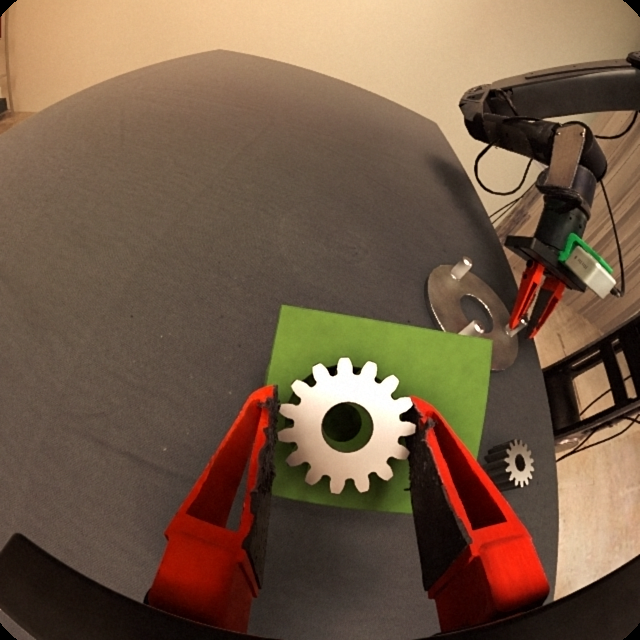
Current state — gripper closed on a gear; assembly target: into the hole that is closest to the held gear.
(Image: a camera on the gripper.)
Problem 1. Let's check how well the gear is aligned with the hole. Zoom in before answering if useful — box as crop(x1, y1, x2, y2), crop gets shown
crop(270, 330, 480, 540)
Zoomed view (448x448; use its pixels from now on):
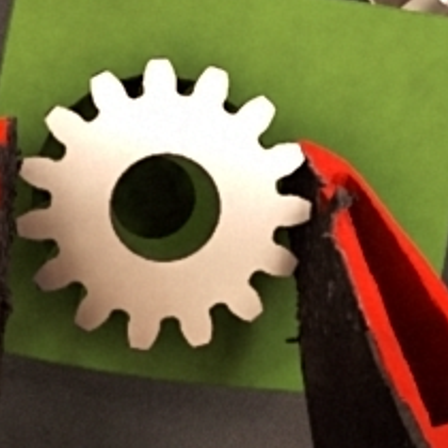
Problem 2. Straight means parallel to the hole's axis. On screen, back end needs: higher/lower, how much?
Lower, 4°
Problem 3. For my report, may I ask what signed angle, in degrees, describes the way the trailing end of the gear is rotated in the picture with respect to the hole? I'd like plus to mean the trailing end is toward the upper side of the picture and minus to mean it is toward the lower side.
+4°
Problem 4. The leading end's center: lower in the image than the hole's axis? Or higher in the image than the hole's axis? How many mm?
0 mm
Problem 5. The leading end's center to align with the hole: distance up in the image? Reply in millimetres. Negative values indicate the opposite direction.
0
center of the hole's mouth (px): x=152, y=194
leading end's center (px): x=153, y=197
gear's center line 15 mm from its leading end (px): x=159, y=202
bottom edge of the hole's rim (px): x=151, y=309
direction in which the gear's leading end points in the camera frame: [0.01, 0.28, 0.96]
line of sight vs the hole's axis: 8 degrees
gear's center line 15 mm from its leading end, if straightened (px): x=157, y=209
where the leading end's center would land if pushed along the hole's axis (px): x=152, y=195
